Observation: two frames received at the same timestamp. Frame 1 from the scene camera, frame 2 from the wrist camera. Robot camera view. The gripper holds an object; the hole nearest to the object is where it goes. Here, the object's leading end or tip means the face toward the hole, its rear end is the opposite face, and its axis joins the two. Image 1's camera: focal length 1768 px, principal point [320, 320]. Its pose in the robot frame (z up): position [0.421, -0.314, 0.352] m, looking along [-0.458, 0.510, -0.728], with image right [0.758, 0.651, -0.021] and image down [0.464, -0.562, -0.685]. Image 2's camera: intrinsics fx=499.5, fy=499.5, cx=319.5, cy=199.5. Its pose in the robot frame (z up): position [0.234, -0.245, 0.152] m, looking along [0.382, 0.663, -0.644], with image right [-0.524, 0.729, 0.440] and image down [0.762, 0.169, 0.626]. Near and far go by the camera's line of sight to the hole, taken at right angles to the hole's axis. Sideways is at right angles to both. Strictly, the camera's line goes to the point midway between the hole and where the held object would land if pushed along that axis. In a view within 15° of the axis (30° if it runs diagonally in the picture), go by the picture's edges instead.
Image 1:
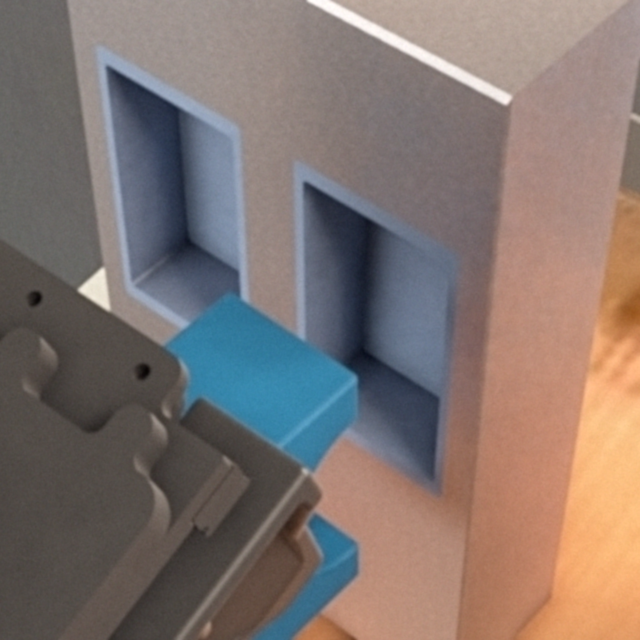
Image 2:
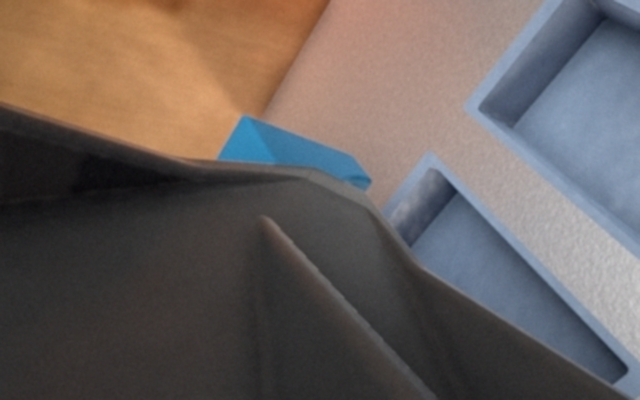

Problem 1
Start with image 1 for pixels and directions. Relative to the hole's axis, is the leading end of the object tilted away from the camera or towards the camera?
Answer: towards

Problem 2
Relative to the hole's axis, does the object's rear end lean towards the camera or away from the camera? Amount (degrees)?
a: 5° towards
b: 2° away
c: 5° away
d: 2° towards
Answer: b

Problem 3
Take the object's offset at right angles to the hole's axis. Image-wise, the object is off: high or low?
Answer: Low

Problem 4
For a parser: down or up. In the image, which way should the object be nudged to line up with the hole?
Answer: up

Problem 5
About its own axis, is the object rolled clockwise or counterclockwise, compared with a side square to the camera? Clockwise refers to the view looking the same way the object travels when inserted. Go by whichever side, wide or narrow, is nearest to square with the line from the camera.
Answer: counterclockwise
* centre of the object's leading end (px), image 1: [297, 438]
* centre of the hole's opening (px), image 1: [371, 338]
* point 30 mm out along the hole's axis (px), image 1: [265, 433]
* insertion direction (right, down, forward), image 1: [0.65, -0.56, 0.51]
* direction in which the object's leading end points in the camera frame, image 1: [0.67, -0.57, 0.48]
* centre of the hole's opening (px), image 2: [464, 299]
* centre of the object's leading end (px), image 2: [376, 294]
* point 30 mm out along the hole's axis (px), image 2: [379, 293]
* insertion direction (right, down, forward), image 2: [0.73, 0.17, 0.66]
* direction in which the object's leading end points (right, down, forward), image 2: [0.73, 0.20, 0.66]
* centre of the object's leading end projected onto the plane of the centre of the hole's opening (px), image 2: [446, 299]
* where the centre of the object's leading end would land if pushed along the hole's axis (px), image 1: [385, 359]

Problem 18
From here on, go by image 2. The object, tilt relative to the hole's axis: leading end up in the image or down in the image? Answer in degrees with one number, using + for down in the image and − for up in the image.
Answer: 2
